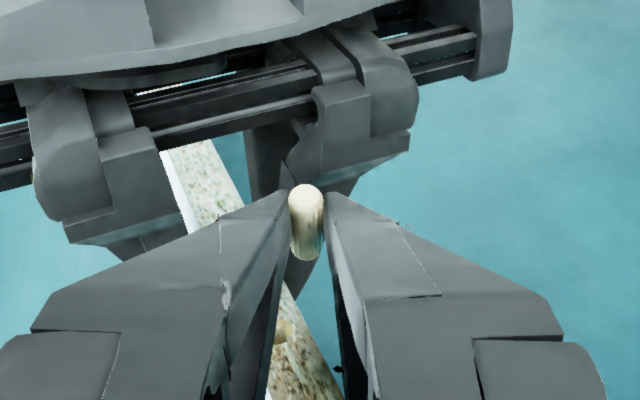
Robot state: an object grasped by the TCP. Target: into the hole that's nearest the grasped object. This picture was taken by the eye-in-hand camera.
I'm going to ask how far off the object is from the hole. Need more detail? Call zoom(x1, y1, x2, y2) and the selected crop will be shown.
zoom(170, 80, 470, 380)
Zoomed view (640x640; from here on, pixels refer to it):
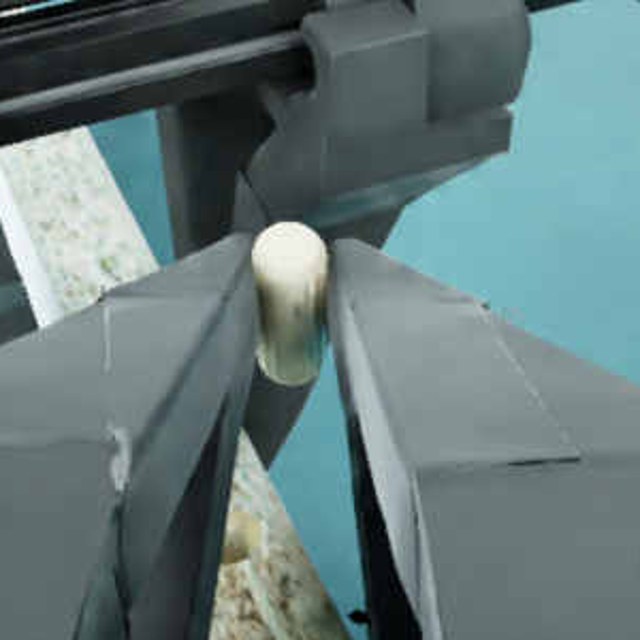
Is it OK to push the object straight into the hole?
No. Tilt the object's upper end 15 degrees further from the camera, pivoting on its bottom. Shift the object 8.8 mm to the left and 12.6 mm nearer to the camera. Then guide it straight in.
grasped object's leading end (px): [291, 363]
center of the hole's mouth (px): [228, 536]
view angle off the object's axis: 30 degrees
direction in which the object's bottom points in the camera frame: [-0.01, 0.57, 0.82]
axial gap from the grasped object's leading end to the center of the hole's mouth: 15.3 mm
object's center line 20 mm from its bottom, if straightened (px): [285, 232]
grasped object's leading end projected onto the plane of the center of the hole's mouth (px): [295, 451]
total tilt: 15 degrees
